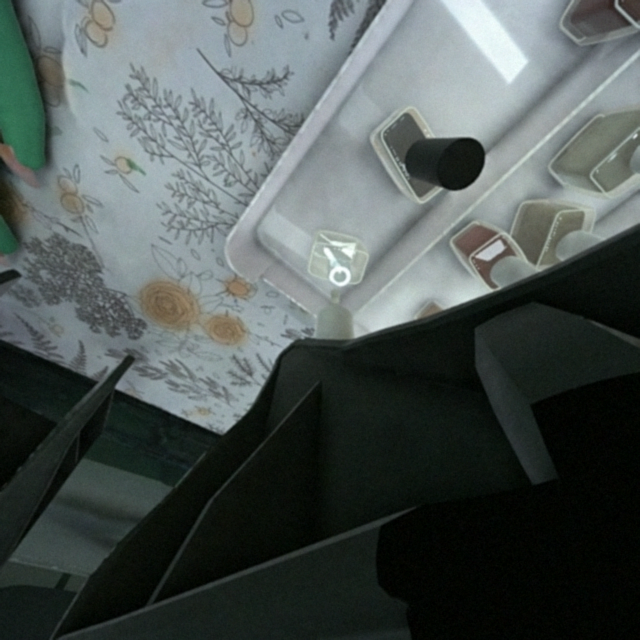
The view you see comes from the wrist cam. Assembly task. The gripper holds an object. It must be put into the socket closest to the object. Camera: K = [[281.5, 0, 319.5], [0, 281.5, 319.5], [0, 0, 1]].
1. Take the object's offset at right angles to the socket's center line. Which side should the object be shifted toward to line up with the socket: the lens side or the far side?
the lens side
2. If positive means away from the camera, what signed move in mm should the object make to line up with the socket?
-5.4 mm
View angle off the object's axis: 28°
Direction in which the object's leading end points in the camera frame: [0.06, -0.56, 0.83]
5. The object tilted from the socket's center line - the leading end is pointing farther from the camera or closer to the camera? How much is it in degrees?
1° closer
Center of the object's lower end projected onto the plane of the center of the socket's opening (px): [335, 287]
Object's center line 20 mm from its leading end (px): [335, 312]
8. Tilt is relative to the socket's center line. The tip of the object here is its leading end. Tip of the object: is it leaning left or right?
Right.
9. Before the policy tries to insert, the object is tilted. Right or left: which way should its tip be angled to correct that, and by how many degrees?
Left, 3 degrees
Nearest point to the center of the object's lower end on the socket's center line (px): [340, 279]
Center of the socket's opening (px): [339, 276]
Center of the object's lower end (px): [335, 290]
